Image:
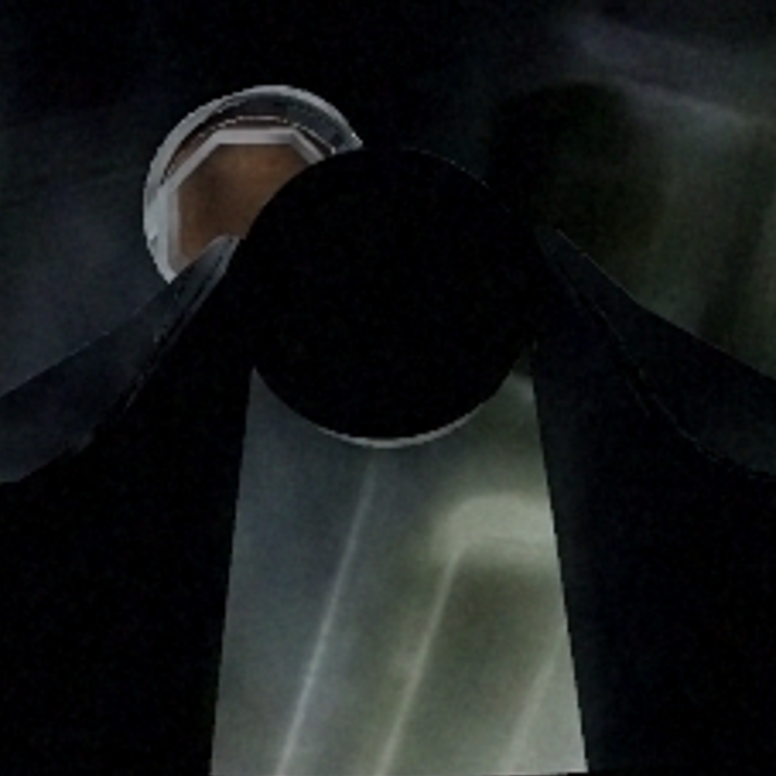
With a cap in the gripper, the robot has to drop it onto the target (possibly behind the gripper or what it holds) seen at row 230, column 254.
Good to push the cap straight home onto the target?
Not yet. Swing the cap's back end 5.3° to the right and 20.4° toward the bottom of the picture, pivoting on its leading end. Shift the cap 18.6 mm to the left and 8.5 mm toward the top of the picture. Then guide it straight on.

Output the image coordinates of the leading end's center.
(387, 311)

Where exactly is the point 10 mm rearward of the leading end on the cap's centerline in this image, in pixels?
(384, 299)

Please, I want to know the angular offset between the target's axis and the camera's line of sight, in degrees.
8.4

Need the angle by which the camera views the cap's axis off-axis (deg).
8.6

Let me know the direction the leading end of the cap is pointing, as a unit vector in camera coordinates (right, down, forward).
[0.04, 0.31, 0.95]

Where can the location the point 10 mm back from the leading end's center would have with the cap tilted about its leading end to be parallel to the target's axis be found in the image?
(392, 327)

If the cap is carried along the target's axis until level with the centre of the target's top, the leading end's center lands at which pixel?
(378, 285)
